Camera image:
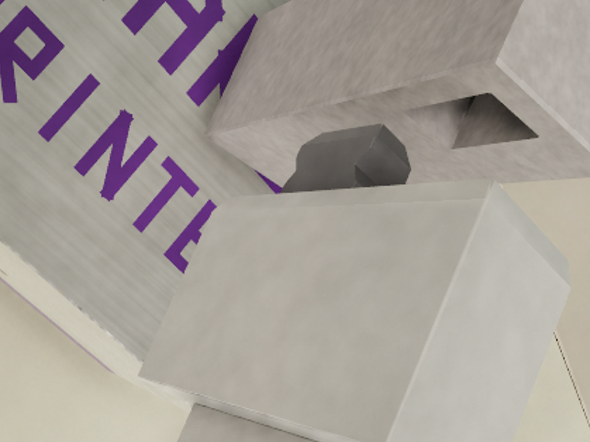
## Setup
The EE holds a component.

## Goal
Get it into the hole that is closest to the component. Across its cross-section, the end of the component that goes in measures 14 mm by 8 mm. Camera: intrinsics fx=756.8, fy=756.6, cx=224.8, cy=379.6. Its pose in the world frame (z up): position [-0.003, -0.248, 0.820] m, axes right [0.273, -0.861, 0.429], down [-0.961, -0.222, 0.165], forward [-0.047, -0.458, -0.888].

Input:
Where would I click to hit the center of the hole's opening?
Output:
(467, 123)
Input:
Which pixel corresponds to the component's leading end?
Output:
(363, 138)
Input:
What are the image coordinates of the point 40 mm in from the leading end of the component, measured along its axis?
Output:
(244, 412)
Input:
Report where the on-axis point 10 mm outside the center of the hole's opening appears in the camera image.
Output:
(436, 192)
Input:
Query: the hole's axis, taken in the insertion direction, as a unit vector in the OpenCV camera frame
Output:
[0.42, -0.91, 0.03]
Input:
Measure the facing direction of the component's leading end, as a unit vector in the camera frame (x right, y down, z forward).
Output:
[0.40, -0.91, 0.12]
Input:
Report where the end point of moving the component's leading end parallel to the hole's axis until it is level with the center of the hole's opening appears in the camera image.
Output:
(384, 91)
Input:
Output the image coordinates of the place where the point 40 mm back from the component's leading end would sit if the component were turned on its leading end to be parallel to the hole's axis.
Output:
(237, 411)
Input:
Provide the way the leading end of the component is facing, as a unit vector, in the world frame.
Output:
[0.98, -0.20, -0.09]
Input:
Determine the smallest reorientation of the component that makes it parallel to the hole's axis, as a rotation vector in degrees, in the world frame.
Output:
[-1, -5, 1]
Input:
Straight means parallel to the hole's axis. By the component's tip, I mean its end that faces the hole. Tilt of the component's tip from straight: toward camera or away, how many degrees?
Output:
Away, 5.0°
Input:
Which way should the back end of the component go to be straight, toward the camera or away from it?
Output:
Away from the camera, by 5.0°.
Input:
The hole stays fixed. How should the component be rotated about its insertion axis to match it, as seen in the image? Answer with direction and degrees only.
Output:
counterclockwise 7.9 degrees
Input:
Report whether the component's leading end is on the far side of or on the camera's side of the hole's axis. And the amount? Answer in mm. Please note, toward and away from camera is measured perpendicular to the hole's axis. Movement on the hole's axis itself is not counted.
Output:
far side, 1 mm
